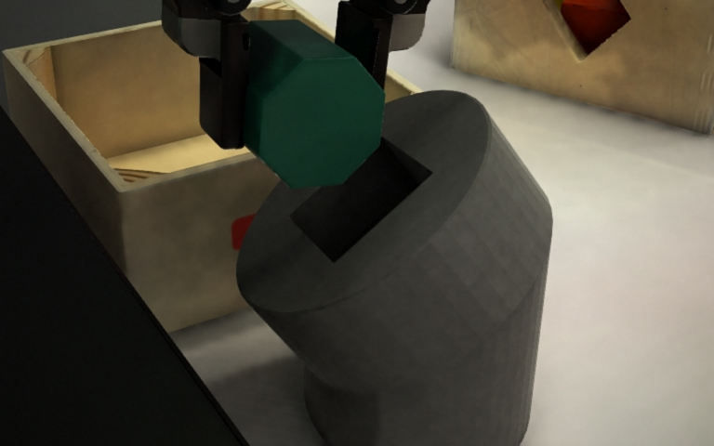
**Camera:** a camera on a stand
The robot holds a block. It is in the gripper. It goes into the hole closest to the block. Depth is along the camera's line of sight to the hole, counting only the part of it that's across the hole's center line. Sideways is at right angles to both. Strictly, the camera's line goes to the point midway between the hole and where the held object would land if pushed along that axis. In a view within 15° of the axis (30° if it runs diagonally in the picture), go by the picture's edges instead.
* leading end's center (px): (332, 141)
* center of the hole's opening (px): (357, 195)
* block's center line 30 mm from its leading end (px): (271, 74)
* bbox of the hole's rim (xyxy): [287, 134, 434, 263]
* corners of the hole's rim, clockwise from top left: (287, 216), (379, 134), (434, 172), (333, 263)
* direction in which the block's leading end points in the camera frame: [0.56, 0.59, 0.59]

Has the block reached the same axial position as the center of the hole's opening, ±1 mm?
no
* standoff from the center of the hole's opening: 20 mm
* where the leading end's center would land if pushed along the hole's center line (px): (369, 187)

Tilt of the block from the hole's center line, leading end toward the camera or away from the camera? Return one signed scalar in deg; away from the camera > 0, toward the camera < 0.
7

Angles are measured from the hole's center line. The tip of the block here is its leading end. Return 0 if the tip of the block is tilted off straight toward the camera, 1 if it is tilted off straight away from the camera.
1

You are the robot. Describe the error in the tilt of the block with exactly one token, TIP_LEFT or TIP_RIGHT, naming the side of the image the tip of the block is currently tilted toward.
TIP_RIGHT

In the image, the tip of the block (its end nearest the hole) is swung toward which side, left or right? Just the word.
right
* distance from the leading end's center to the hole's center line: 4 mm
